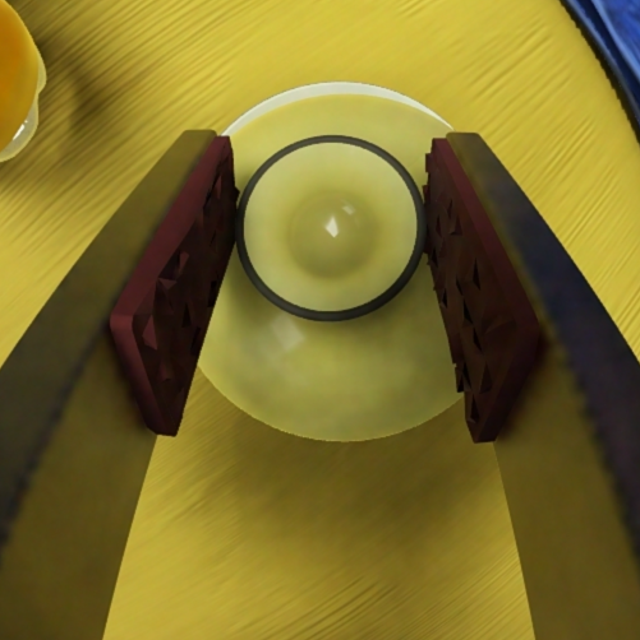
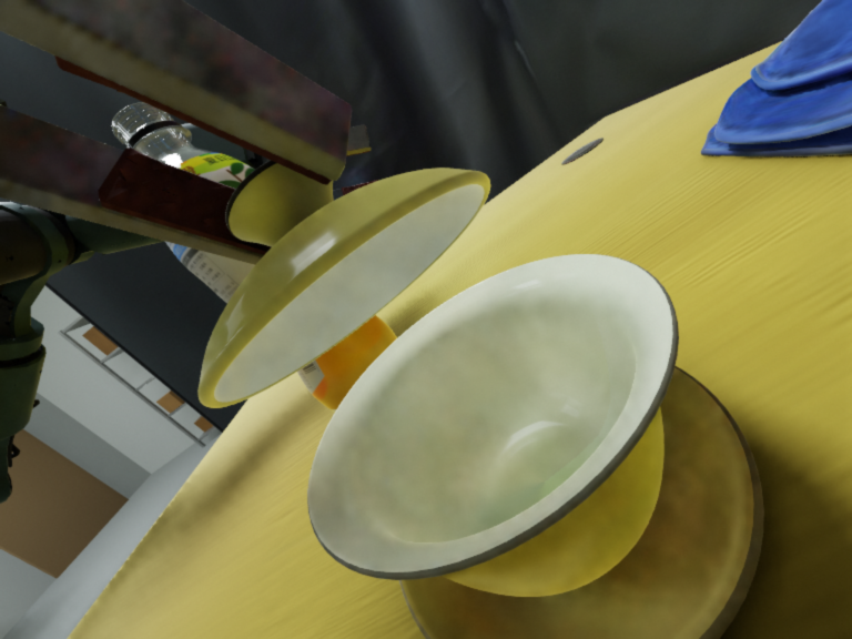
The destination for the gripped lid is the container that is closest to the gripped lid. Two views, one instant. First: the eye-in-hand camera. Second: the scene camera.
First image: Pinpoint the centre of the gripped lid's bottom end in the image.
(341, 258)
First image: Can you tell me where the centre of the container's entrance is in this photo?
(352, 246)
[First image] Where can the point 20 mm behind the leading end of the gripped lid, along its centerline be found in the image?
(334, 239)
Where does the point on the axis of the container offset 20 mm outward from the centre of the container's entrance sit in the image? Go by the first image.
(373, 246)
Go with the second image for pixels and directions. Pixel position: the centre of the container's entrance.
(455, 363)
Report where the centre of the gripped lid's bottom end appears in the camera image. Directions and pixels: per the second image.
(366, 300)
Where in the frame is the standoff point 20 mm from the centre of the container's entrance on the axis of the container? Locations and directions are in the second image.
(407, 301)
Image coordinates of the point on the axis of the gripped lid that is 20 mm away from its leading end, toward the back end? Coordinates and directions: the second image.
(312, 234)
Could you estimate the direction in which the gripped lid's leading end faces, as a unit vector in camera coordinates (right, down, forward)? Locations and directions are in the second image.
[0.64, 0.77, 0.00]
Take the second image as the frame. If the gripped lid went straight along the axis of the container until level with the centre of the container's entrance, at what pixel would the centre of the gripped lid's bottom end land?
(427, 374)
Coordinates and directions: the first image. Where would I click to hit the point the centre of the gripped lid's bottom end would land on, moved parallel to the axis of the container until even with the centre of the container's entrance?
(321, 256)
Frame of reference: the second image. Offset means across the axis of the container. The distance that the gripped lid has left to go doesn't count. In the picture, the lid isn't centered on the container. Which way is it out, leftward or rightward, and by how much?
Leftward, 7.3 mm
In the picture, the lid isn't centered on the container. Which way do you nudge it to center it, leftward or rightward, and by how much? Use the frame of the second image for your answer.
Rightward, 7.3 mm
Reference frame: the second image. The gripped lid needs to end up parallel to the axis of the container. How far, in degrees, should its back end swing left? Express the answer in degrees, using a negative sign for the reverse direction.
-1
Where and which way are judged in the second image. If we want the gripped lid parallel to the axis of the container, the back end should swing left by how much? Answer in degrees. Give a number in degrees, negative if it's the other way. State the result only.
-1
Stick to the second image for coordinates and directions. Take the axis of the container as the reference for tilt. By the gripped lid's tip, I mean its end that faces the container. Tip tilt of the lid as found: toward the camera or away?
As found, the tip is tilted 19° toward the camera.
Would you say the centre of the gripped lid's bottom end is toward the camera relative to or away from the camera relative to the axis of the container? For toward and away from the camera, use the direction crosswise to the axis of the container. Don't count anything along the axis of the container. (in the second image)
Away
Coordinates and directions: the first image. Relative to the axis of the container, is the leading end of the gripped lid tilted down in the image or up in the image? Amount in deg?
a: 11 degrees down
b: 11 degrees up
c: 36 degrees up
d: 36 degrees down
a
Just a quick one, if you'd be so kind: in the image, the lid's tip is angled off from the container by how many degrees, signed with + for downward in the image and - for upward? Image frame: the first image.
+11°
